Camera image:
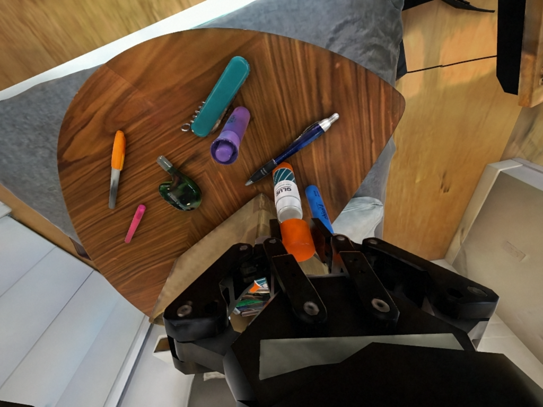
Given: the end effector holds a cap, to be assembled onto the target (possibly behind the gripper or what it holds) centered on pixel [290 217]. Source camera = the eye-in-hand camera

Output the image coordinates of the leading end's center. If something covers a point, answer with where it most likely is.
(292, 228)
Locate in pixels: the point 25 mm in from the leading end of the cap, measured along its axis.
(297, 253)
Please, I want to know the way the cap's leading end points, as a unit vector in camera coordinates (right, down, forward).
[-0.06, -0.67, 0.74]
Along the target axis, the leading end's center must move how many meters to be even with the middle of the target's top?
0.0174 m
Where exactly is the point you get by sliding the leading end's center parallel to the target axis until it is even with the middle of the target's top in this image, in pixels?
(290, 216)
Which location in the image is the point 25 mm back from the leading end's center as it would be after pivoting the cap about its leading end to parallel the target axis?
(296, 251)
